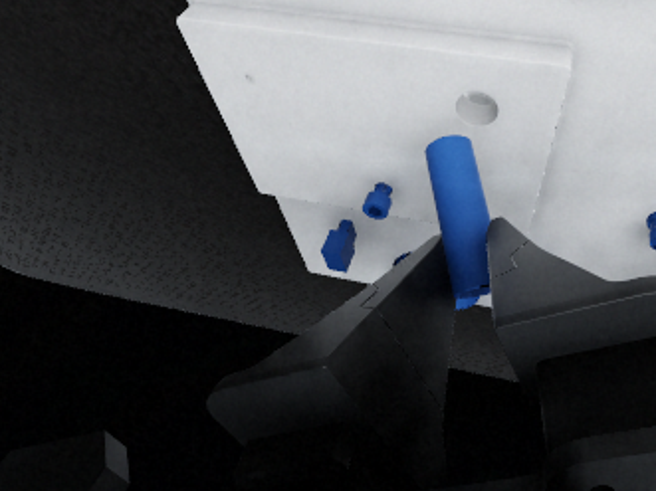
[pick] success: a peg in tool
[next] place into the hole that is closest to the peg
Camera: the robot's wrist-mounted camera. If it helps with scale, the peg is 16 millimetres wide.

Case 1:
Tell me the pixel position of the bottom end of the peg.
[448, 146]
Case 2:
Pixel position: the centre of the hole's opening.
[476, 109]
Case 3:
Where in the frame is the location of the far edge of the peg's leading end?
[443, 158]
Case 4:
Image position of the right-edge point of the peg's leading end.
[471, 143]
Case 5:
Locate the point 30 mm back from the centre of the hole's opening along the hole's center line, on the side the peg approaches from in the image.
[462, 164]
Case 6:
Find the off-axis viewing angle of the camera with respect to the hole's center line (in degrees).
40.2
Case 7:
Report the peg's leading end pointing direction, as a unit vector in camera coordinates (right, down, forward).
[-0.19, -0.91, 0.36]
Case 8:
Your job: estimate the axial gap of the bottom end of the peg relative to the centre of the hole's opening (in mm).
31
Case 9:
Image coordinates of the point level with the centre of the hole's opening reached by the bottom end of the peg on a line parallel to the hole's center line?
[464, 89]
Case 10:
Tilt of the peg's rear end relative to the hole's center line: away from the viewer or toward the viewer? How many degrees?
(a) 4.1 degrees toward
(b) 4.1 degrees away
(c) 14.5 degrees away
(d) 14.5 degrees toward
c
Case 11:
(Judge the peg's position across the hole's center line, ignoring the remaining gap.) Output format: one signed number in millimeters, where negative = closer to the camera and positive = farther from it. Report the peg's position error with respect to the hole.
-8
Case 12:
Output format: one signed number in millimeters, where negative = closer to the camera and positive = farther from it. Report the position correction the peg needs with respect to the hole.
8
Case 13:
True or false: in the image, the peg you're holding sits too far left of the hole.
True
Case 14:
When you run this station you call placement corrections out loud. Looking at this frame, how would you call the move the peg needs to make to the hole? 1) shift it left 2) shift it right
2
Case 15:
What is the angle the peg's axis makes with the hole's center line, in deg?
28.7
